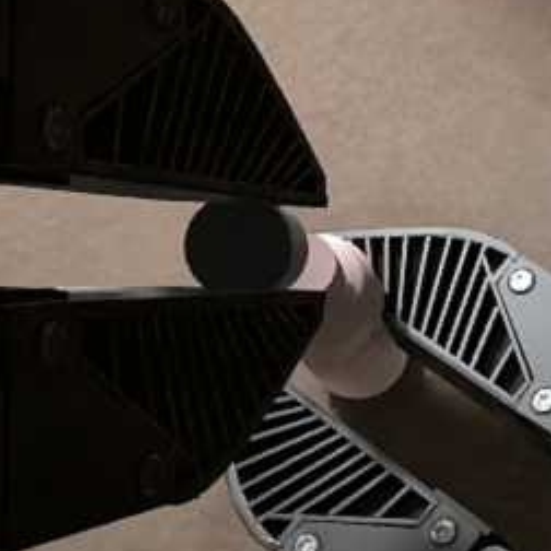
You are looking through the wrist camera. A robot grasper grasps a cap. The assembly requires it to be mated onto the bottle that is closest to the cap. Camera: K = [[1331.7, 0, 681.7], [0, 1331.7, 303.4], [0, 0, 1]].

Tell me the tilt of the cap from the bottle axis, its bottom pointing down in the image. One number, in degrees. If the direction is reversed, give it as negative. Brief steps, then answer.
Bottom at (259, 248)
10 mm back along its center line: (244, 247)
If it were straight, that would be at (245, 230)
The difference has a component of 16.7 px down in the image
At about 6.55 px/mm, that's 16.7 / 6.55 = 2.5 mm
Its rear end leans asin(2.5 / 10) = 14° that way, so its bottom points up in the image
So: -14
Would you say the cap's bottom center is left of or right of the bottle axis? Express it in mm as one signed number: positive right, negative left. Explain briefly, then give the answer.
Bottom at (259, 248), bottle at (300, 265)
Gap along the axis ≈ 14.1 mm
Pushed straight on, it lands at (277, 272)
Its miss has a component of 22.1 px left
Scale that way ≈ 6.2 px/mm
Offset = 22.1 / 6.2 = 3.6 mm
So: -3.6
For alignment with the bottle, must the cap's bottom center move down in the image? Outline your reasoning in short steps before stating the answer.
Bottom at (259, 248), bottle at (300, 265)
Gap along the axis ≈ 14.1 mm
Pushed straight on, it lands at (277, 272)
Its miss has a component of 7.6 px down in the image
Scale that way ≈ 5.87 px/mm
Offset = 7.6 / 5.87 = 1.3 mm
So: No
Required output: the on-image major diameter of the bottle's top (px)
72 px
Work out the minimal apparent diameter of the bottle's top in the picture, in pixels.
66 px
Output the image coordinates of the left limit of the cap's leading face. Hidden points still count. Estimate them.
(209, 247)
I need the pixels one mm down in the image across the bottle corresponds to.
5.9
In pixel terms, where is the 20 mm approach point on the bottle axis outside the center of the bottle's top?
(276, 230)
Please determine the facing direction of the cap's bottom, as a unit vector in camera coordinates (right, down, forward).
[-0.09, -0.02, 1.00]
